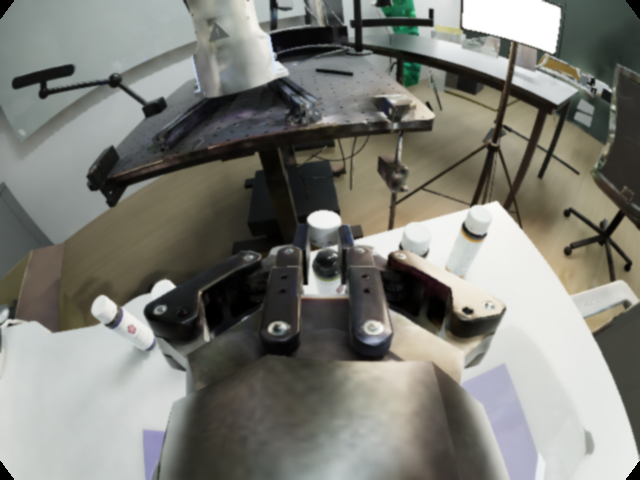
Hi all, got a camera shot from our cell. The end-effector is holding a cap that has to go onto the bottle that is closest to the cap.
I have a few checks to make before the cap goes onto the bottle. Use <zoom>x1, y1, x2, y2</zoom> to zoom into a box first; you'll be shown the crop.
<zoom>270, 200, 370, 300</zoom>
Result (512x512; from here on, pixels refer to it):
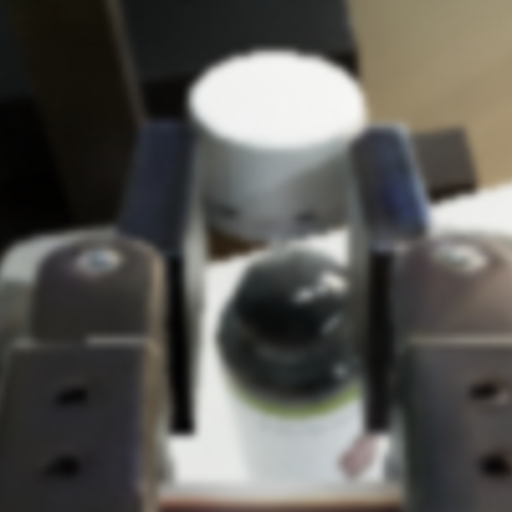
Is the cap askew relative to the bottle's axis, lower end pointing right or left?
Left
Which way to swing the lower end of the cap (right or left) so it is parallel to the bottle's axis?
Right
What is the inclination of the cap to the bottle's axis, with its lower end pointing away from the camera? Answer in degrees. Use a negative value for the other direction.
-11.0
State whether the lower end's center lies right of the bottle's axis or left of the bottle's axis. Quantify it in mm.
0 mm
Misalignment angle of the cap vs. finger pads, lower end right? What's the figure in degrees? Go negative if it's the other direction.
-0.9
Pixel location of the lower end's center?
(275, 189)
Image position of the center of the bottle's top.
(292, 292)
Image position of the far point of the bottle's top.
(285, 246)
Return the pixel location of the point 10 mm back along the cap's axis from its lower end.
(276, 123)
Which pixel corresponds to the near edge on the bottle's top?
(299, 340)
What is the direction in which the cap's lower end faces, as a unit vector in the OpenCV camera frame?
[0.00, 0.79, 0.61]
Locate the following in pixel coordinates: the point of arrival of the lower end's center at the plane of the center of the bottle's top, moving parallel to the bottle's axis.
(290, 290)
